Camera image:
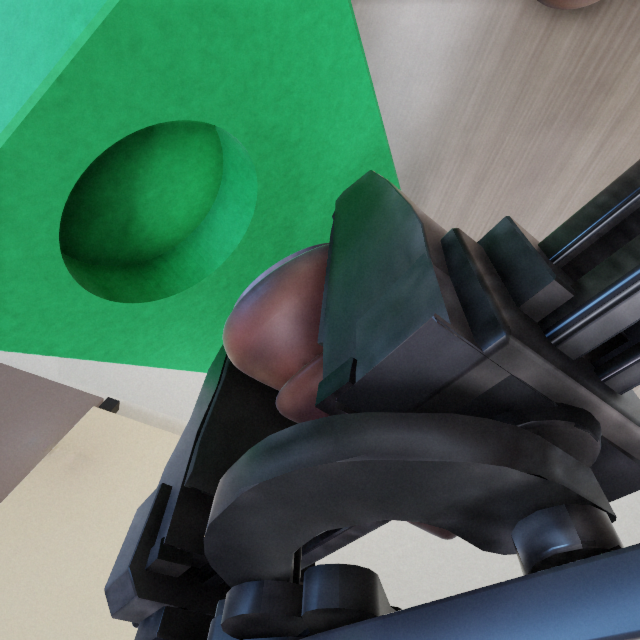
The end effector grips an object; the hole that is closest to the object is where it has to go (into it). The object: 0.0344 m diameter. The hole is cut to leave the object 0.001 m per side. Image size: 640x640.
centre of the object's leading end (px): [292, 289]
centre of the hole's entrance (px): [173, 224]
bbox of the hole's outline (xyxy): [60, 120, 257, 303]
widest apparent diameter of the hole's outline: 216 px
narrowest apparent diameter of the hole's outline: 162 px
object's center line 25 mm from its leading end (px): [363, 396]
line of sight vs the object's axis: 67 degrees
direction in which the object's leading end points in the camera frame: [-0.53, -0.79, 0.30]
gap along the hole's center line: 17.2 mm
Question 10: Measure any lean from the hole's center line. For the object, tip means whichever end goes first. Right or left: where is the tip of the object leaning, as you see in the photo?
right
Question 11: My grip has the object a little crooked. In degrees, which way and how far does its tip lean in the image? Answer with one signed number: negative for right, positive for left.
-11°
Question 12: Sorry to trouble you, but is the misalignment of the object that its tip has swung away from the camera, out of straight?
No
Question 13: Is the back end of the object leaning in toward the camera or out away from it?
away
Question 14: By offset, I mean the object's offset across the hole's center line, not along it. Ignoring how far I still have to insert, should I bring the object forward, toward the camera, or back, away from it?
I should bring it forward.
